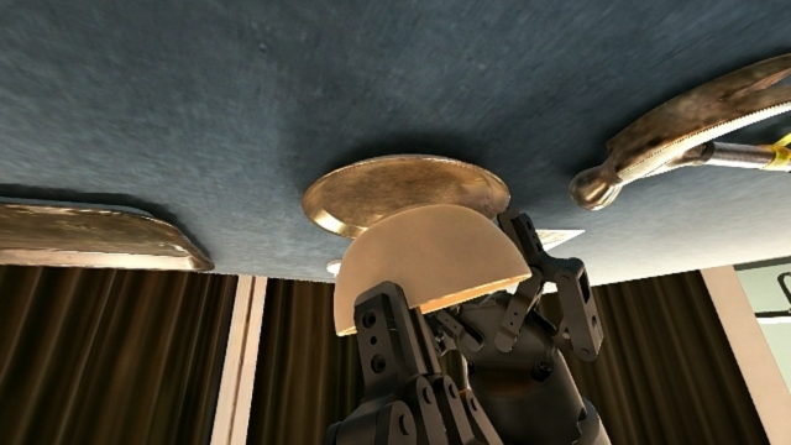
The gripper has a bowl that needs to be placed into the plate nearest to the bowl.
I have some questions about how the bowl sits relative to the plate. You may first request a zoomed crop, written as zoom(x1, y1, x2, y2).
zoom(170, 0, 560, 390)
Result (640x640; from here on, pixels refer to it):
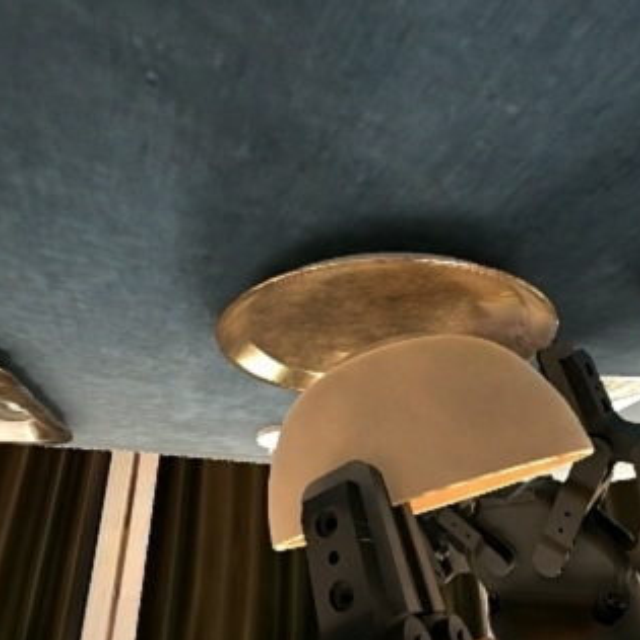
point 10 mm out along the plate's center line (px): [387, 371]
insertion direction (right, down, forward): [-0.02, -0.93, 0.37]
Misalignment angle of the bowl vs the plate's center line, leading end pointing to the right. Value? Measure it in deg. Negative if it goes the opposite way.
-14.7
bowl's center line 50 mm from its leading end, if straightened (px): [393, 488]
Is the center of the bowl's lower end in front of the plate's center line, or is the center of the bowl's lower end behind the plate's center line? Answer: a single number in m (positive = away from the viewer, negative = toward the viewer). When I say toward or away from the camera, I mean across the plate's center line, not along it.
-0.0092
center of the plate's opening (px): [386, 349]
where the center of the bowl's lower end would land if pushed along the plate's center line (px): [387, 340]
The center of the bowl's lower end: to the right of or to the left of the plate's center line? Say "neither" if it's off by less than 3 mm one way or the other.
neither
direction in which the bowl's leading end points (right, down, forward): [-0.28, -0.90, 0.33]
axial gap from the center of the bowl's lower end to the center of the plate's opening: 0.0093 m
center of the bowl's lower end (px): [388, 361]
